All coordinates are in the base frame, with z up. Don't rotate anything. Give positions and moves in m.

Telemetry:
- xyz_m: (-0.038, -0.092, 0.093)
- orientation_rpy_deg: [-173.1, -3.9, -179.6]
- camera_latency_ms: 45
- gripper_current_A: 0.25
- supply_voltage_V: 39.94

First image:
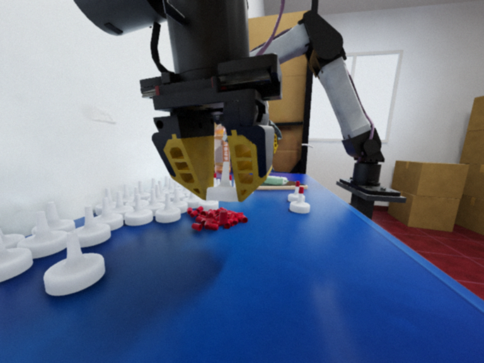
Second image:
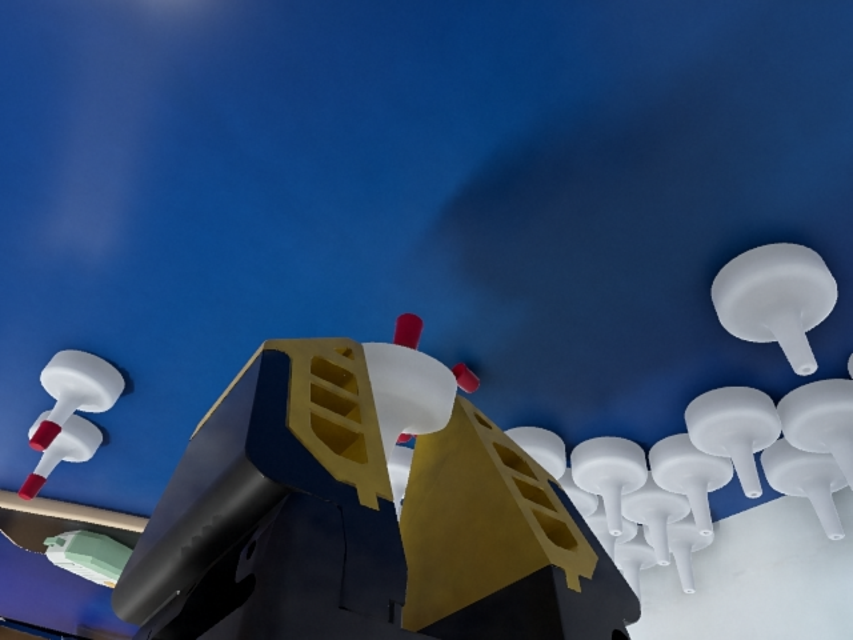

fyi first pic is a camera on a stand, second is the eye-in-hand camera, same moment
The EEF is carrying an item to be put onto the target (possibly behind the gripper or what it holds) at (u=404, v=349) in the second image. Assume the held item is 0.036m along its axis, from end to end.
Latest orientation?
[-173.1, -3.9, -179.6]
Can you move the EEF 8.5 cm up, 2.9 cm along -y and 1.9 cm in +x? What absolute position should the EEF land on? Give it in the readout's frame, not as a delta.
(-0.019, -0.121, 0.178)
